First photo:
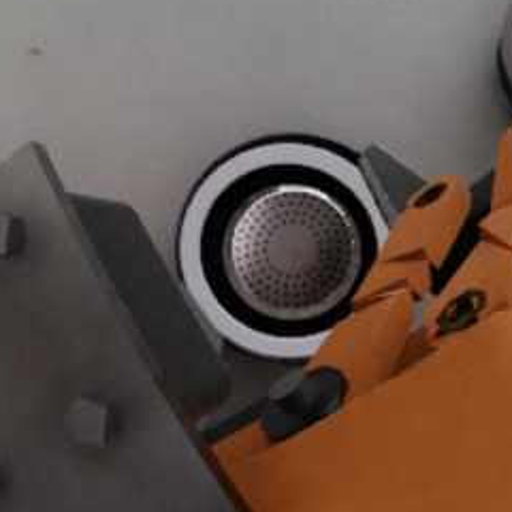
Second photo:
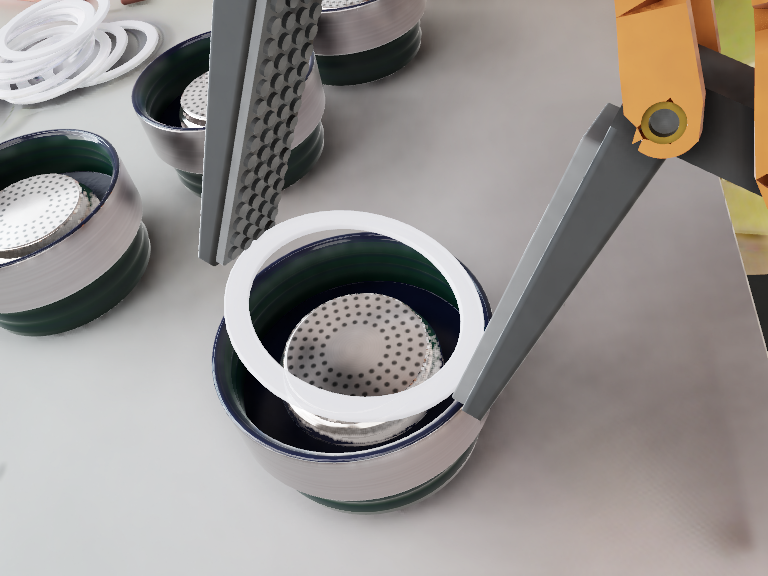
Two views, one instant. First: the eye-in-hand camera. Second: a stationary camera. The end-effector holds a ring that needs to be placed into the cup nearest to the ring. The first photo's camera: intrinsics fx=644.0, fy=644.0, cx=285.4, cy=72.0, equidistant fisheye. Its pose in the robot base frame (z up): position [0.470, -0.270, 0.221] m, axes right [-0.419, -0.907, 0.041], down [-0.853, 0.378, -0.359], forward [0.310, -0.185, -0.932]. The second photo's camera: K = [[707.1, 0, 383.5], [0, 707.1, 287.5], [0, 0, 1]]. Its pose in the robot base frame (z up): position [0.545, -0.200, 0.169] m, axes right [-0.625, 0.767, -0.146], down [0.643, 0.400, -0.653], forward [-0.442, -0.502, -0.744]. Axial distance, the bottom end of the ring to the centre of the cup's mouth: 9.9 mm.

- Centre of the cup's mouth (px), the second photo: (350, 331)
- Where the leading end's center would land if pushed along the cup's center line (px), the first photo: (286, 255)
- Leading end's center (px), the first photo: (287, 252)
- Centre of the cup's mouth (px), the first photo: (294, 246)
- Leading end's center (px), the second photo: (356, 307)
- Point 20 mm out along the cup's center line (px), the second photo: (333, 276)
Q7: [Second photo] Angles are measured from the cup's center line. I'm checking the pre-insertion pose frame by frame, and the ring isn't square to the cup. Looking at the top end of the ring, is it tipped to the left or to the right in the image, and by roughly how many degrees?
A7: To the right, about 17°
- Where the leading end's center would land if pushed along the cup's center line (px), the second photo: (363, 333)
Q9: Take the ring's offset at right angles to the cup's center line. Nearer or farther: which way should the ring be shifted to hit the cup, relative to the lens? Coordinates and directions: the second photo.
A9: Farther
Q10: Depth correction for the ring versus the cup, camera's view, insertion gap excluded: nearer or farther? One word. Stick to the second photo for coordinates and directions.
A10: farther
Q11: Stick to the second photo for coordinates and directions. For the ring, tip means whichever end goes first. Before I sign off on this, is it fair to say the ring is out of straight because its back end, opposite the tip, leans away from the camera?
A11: No
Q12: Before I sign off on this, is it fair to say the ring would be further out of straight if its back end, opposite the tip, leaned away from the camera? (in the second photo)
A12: No
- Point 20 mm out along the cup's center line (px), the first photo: (298, 239)
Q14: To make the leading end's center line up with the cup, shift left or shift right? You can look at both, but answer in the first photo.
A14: Right
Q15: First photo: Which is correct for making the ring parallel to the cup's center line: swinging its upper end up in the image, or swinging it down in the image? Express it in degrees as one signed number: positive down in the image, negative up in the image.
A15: -15
